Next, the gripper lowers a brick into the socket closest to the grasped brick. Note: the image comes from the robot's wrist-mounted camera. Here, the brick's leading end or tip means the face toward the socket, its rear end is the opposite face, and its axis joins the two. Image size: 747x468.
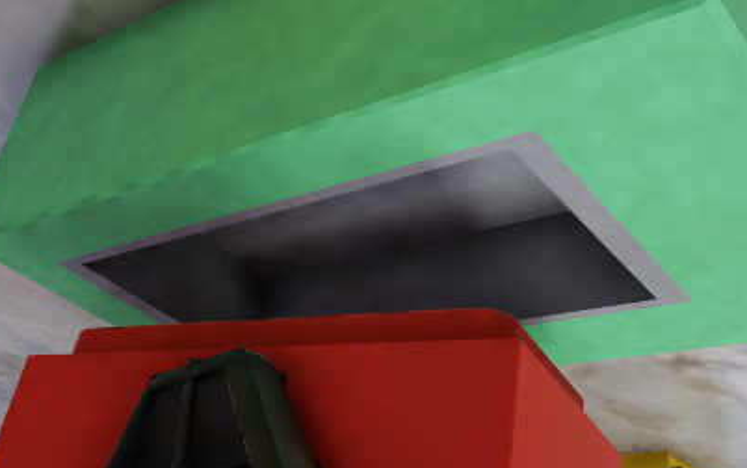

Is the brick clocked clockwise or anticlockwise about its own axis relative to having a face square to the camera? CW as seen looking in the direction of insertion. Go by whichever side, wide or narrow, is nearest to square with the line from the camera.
anticlockwise
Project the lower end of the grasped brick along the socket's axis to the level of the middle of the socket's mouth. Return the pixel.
(331, 292)
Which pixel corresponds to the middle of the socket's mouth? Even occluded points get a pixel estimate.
(346, 280)
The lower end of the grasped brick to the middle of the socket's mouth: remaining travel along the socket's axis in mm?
9.7 mm
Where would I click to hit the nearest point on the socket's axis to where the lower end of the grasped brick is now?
(333, 354)
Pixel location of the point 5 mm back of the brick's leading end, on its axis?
(309, 405)
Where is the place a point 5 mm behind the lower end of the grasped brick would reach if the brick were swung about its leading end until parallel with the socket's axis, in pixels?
(310, 405)
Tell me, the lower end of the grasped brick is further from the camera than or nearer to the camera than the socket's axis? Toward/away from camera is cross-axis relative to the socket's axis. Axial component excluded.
further
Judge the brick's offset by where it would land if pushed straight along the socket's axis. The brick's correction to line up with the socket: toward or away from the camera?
Toward
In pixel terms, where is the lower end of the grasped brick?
(317, 364)
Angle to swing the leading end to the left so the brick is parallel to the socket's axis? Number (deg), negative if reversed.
1
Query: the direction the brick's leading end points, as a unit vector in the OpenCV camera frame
[0.18, -0.81, 0.56]
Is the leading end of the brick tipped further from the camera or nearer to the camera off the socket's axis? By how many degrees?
nearer, 1 deg
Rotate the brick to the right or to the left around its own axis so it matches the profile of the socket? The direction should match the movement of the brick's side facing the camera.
left
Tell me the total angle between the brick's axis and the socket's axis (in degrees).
2 deg
